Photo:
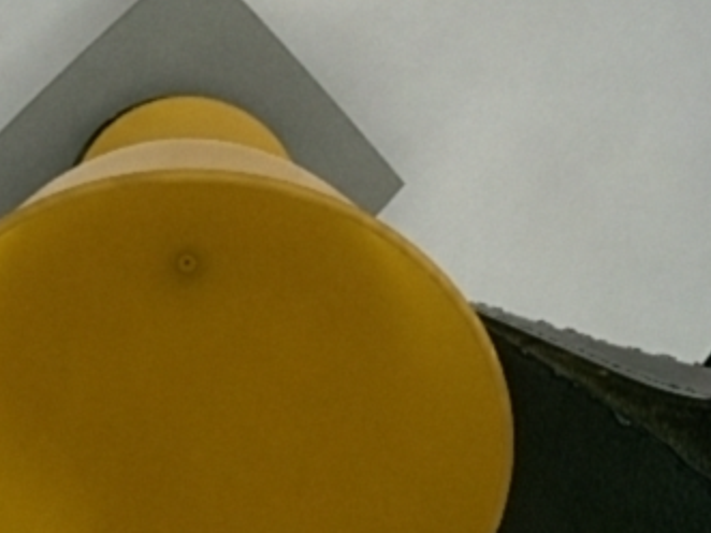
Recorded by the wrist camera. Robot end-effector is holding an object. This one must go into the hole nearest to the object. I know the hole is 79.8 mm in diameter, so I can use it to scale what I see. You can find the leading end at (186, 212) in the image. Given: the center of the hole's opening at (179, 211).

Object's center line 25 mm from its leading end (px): (187, 230)
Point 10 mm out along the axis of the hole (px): (185, 212)
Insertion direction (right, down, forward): [-0.26, -0.08, 0.96]
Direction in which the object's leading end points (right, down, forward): [-0.03, -0.28, 0.96]
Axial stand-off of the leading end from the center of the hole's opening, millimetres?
Can't tell exactly from nearly end-on: roughly 0 to 20 mm. A side view would settle it.
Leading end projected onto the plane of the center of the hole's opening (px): (176, 211)
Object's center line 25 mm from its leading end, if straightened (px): (207, 213)
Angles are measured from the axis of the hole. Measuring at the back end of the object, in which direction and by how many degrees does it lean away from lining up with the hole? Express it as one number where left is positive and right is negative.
+13.2°
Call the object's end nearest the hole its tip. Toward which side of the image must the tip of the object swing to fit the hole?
Left
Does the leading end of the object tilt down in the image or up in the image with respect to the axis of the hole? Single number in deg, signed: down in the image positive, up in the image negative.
-11.4
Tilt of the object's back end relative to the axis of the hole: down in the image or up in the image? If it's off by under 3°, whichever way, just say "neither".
Down
